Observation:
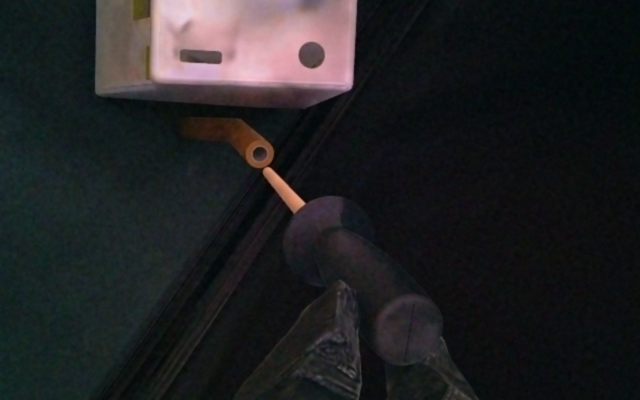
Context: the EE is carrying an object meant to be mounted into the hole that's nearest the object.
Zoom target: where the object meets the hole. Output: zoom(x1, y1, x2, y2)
zoom(220, 110, 320, 210)
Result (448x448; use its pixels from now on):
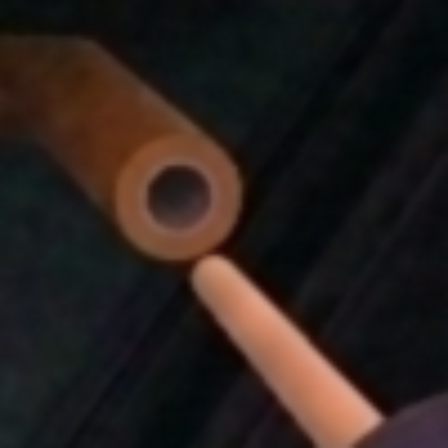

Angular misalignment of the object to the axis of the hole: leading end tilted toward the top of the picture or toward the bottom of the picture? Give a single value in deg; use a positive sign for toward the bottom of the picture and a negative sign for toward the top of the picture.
0

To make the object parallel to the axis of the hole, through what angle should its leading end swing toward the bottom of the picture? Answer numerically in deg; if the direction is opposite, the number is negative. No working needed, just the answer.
0

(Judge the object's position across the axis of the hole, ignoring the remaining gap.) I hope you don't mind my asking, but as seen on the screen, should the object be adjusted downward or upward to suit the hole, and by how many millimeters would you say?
Upward, 4.3 mm

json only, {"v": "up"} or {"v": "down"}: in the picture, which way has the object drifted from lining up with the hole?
{"v": "down"}
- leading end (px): (211, 275)
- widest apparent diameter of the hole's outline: 68 px
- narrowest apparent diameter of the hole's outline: 64 px
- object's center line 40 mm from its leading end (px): (327, 407)
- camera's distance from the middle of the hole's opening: 25.9 cm
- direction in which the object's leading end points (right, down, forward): [-0.27, -0.26, 0.93]
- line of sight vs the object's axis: 17°
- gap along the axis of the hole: 10.5 mm
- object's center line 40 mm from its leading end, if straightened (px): (336, 403)
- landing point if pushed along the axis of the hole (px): (184, 248)
